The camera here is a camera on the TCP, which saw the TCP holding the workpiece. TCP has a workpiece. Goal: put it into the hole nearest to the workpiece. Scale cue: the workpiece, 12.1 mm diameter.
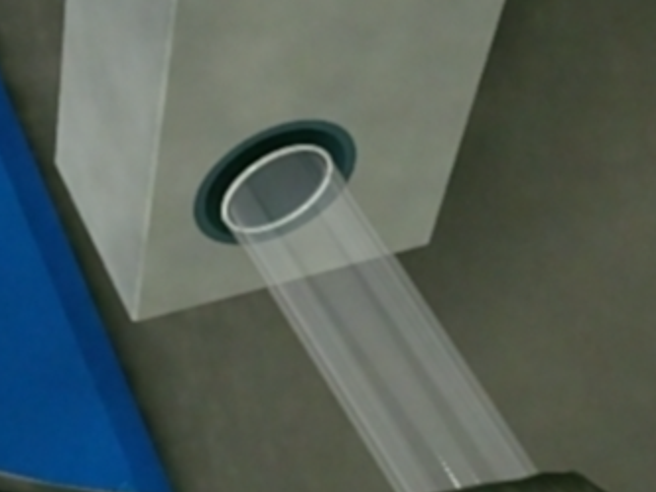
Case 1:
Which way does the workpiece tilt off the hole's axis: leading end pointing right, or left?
Left
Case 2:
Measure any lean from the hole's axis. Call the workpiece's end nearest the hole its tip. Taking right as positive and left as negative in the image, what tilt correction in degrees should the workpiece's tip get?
2°
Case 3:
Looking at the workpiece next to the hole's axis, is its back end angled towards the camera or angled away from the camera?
Away
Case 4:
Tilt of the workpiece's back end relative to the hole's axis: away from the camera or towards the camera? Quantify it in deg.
3° away
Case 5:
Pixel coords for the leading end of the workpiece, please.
(277, 188)
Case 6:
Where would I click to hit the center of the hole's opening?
(276, 184)
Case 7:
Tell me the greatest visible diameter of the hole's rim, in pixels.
154
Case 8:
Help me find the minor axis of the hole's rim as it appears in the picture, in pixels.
88
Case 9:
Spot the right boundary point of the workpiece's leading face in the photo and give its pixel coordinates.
(329, 156)
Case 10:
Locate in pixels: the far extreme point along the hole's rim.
(297, 221)
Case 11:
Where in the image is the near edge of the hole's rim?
(253, 144)
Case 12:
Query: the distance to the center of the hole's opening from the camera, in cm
17.3 cm
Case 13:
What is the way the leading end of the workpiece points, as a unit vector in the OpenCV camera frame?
[-0.49, -0.73, 0.47]
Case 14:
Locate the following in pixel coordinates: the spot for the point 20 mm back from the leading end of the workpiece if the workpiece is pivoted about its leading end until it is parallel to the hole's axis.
(365, 341)
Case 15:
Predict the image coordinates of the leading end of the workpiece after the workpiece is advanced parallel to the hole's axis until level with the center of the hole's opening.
(273, 182)
